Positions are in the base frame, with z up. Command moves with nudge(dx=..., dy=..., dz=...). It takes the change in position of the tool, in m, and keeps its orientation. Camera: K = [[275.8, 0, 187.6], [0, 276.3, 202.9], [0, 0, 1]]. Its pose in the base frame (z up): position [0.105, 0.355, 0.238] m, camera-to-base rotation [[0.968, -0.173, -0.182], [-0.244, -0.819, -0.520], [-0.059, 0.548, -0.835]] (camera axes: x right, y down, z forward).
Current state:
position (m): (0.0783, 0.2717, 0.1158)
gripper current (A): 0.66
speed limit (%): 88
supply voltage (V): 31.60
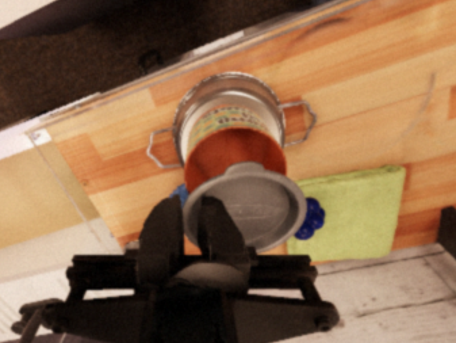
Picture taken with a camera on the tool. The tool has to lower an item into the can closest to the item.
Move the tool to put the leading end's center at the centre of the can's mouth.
nudge(dx=0.0002, dy=0.0069, dz=-0.0283)
